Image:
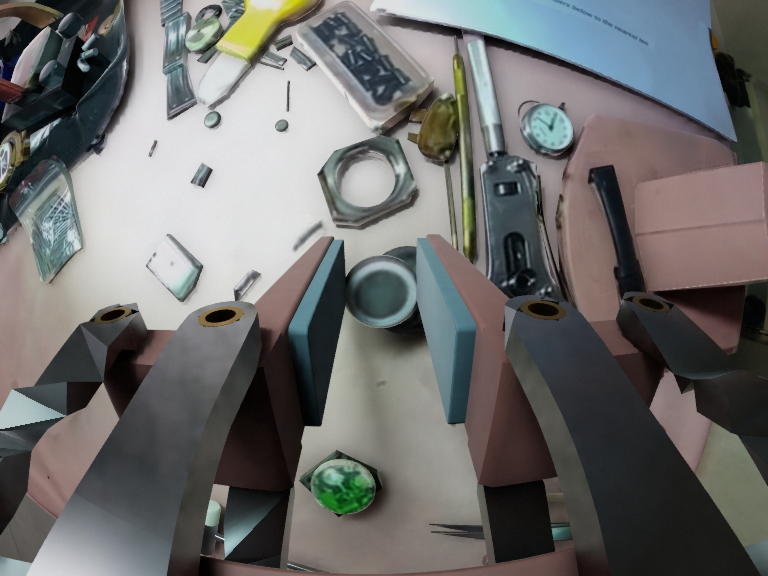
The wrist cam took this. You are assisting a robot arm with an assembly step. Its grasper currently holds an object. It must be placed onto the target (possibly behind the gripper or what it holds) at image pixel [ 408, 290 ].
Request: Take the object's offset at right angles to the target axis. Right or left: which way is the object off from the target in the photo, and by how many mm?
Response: Left, 9.7 mm
